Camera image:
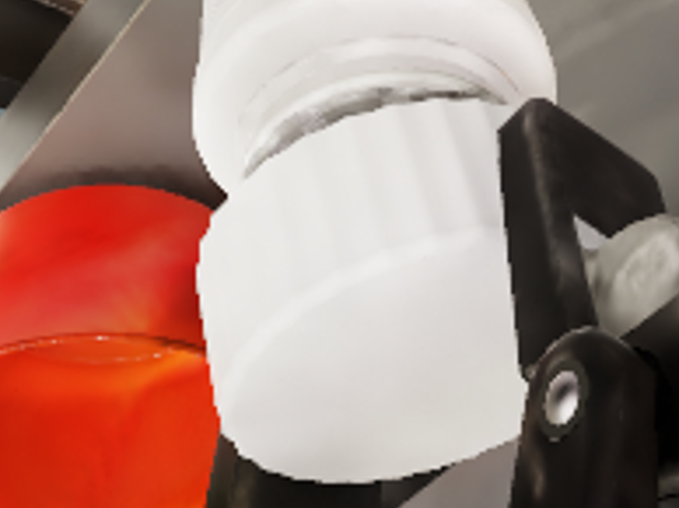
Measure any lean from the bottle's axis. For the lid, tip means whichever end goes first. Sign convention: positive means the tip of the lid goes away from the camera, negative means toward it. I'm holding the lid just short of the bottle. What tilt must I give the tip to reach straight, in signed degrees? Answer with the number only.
3

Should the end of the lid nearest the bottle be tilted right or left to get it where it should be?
right
